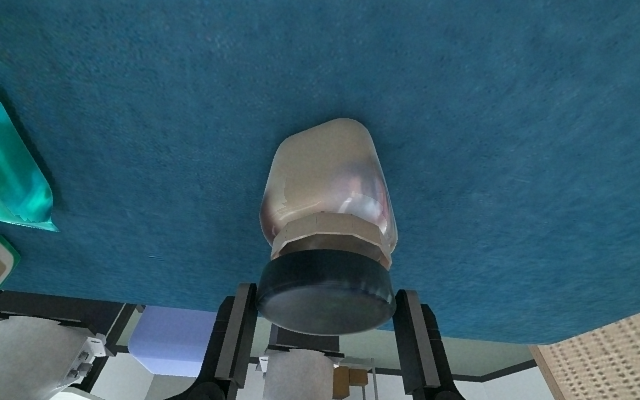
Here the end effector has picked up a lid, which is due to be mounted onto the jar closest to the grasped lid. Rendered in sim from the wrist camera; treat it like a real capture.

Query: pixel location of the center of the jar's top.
(330, 268)
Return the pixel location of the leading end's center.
(325, 286)
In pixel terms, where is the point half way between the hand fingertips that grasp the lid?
(326, 294)
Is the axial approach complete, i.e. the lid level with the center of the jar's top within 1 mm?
No
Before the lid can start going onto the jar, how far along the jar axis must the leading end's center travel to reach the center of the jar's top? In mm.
7 mm
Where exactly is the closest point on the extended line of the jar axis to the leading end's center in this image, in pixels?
(330, 281)
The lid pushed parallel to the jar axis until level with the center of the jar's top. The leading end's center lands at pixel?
(325, 273)
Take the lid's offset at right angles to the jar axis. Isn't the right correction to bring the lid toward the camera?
Yes
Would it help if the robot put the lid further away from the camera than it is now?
No
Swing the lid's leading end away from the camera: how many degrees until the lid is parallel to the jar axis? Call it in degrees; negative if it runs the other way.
1.1
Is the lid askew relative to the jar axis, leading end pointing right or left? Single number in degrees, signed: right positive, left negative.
0.3
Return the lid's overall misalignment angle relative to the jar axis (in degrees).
1.2
